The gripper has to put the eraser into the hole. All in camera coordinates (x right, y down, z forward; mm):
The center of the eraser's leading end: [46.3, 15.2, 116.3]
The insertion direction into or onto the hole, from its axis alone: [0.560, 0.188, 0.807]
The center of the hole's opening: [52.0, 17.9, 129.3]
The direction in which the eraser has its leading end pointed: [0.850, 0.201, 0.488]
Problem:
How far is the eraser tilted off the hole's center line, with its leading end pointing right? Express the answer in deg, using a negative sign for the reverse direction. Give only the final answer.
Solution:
24

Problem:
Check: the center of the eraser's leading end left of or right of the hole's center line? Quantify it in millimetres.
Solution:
2.7 mm right

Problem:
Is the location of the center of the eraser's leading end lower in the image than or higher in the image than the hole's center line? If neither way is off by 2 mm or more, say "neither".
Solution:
neither

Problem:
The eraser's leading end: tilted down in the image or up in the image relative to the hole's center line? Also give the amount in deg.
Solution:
5° down
